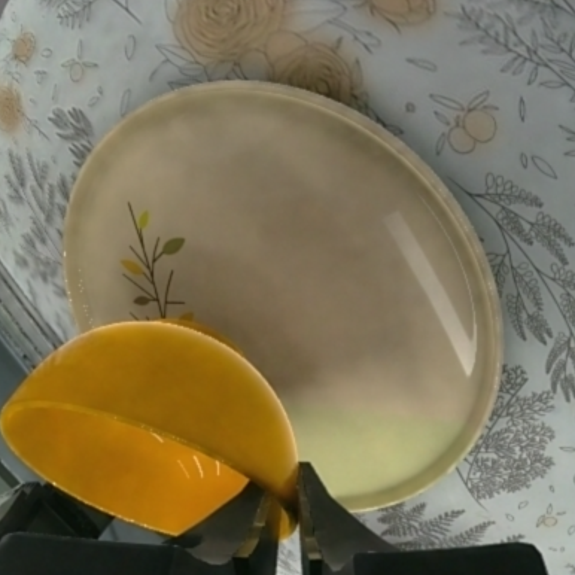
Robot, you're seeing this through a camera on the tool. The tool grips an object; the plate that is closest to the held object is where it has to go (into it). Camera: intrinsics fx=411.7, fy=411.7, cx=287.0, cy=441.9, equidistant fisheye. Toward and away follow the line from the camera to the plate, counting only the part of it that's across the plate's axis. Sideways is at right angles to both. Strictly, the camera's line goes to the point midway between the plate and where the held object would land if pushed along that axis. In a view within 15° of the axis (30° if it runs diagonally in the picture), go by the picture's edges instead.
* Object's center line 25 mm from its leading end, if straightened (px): (153, 401)
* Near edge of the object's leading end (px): (220, 333)
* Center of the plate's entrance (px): (232, 349)
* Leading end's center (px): (190, 364)
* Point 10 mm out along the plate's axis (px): (220, 362)
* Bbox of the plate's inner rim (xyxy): [64, 90, 492, 508]
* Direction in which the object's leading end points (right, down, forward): [0.19, -0.86, 0.47]
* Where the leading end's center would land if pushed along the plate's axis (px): (207, 347)
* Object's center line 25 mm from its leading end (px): (169, 414)
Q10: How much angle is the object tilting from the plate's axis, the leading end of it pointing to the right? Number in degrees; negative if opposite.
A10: -18.6
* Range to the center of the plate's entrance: 17.3 cm
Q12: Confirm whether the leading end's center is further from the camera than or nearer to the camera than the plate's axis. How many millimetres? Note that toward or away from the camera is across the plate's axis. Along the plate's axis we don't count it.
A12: 11 mm further
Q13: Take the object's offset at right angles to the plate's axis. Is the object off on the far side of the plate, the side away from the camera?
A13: Yes
